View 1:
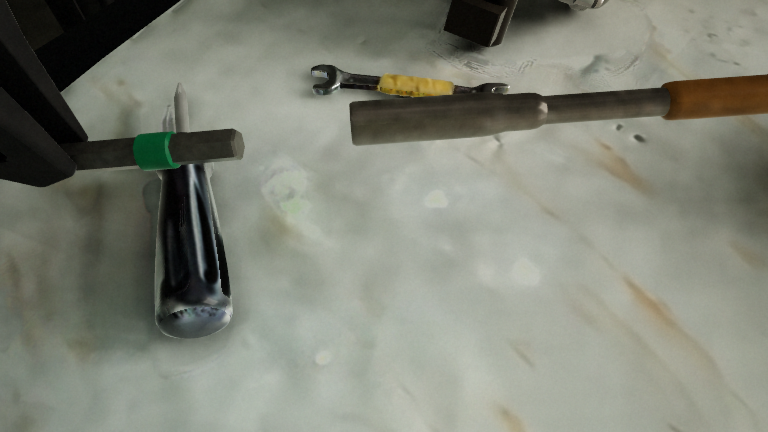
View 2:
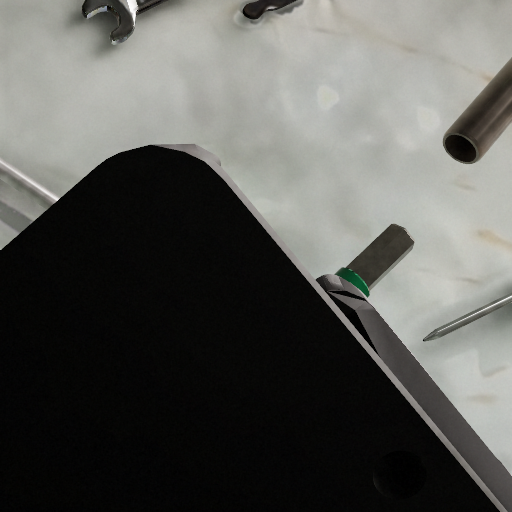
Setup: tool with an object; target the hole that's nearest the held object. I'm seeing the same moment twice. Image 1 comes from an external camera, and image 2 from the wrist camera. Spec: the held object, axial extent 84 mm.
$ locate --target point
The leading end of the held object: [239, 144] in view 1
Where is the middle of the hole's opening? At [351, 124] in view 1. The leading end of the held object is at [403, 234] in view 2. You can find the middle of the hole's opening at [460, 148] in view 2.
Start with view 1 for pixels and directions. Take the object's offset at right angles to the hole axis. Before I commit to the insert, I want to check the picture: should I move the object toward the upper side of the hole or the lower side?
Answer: Move it toward the upper side in the picture.
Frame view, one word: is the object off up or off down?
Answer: down
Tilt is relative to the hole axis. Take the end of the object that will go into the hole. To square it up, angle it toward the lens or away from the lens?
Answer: Away from the lens
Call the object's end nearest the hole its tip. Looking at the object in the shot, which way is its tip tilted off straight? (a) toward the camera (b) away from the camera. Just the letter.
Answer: a
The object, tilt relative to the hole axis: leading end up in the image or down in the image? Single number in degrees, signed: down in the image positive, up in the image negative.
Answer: -1
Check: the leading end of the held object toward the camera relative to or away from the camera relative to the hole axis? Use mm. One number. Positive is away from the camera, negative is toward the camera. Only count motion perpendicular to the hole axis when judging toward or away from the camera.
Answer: -2.3
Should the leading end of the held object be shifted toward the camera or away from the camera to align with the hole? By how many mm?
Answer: away, 2.3 mm
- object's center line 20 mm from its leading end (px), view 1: [170, 150]
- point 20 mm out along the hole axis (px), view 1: [279, 129]
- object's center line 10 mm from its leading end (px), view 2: [378, 259]
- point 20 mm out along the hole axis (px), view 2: [419, 196]
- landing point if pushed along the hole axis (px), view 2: [468, 159]
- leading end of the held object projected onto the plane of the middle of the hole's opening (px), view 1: [351, 135]
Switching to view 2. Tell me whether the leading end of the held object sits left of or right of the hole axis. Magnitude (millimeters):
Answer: right, 3.5 mm
